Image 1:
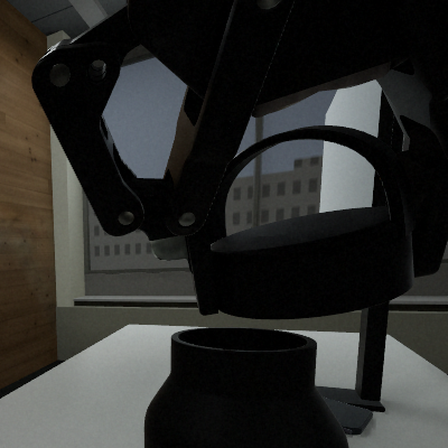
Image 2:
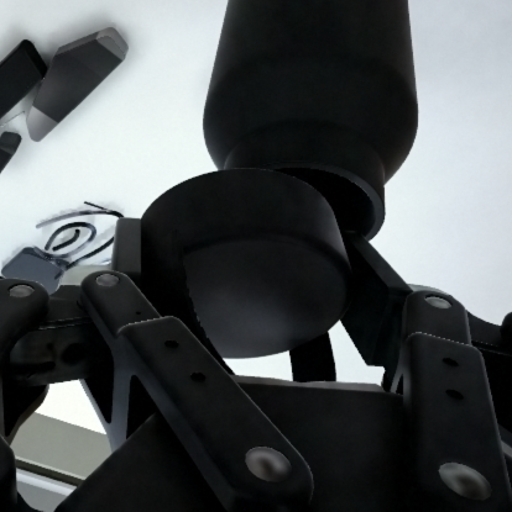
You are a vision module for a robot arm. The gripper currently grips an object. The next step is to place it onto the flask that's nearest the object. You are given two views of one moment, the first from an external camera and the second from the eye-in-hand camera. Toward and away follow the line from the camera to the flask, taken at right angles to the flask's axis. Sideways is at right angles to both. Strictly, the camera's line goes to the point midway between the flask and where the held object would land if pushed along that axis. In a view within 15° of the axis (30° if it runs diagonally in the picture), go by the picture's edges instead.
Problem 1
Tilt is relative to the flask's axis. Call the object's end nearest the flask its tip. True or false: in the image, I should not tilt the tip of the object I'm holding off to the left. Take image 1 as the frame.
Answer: False
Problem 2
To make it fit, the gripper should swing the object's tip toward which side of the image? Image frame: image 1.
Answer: Left
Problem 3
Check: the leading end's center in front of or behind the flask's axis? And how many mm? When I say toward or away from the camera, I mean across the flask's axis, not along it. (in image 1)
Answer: In front, 1 mm
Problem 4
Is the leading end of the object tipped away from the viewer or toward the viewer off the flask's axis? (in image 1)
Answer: Away
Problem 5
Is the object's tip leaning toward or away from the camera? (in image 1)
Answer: It's leaning away from the camera.
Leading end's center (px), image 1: (302, 291)
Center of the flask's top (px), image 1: (238, 337)
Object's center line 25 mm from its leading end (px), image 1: (294, 226)
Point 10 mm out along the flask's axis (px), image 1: (239, 313)
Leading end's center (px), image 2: (233, 241)
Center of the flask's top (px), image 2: (297, 215)
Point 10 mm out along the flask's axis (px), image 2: (295, 240)
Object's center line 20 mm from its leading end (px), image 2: (239, 295)
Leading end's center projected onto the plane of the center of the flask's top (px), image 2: (240, 193)
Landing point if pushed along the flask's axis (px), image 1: (299, 341)
